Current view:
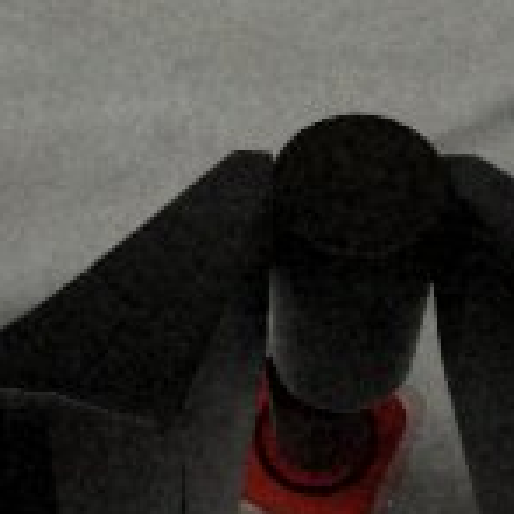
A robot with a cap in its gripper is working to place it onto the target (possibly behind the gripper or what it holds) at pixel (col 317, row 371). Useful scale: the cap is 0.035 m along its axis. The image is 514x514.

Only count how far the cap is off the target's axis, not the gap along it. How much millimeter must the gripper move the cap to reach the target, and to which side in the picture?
3.0 mm to the left
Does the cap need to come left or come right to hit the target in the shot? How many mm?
Left, 3.0 mm
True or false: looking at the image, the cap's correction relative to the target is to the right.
False
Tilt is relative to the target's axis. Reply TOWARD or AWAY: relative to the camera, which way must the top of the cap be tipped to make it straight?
TOWARD
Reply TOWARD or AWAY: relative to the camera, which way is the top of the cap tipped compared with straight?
AWAY
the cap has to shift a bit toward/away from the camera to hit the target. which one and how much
toward, 1.9 mm
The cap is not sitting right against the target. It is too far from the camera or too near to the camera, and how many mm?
Too far from the camera, by 1.9 mm.
